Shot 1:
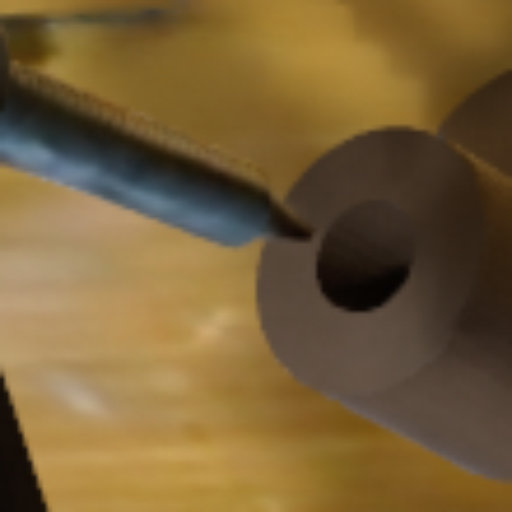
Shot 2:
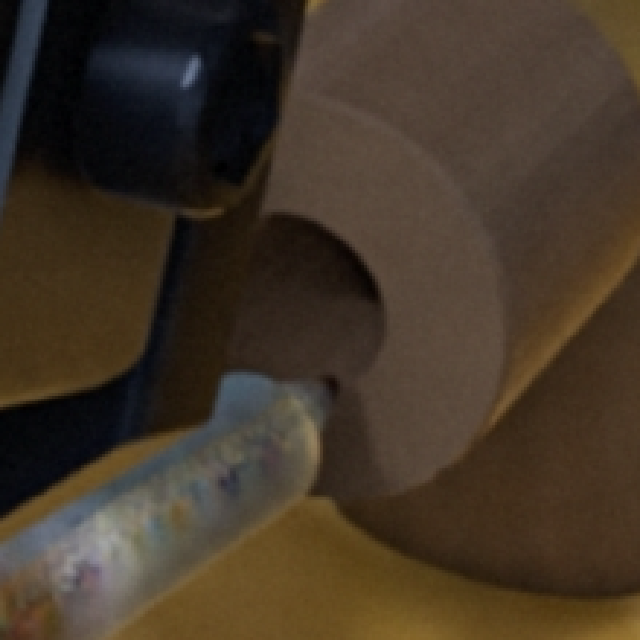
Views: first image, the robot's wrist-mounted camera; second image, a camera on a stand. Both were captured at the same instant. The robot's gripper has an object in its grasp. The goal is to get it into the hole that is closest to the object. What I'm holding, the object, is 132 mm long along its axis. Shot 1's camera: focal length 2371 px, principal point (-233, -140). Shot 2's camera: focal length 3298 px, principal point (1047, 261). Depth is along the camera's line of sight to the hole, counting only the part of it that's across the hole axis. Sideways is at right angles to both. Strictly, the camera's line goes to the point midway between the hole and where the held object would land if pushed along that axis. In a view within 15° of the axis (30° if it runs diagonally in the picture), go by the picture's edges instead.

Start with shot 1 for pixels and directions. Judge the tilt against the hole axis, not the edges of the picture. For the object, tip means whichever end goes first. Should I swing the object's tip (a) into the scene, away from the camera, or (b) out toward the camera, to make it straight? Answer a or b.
b
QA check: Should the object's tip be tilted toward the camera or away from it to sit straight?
The tip should be tilted 5° toward the camera.
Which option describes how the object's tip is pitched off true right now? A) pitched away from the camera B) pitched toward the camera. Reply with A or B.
A
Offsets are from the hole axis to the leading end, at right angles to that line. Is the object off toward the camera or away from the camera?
away from the camera
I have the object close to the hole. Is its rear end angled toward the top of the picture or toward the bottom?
Bottom
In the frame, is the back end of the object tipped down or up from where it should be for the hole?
down
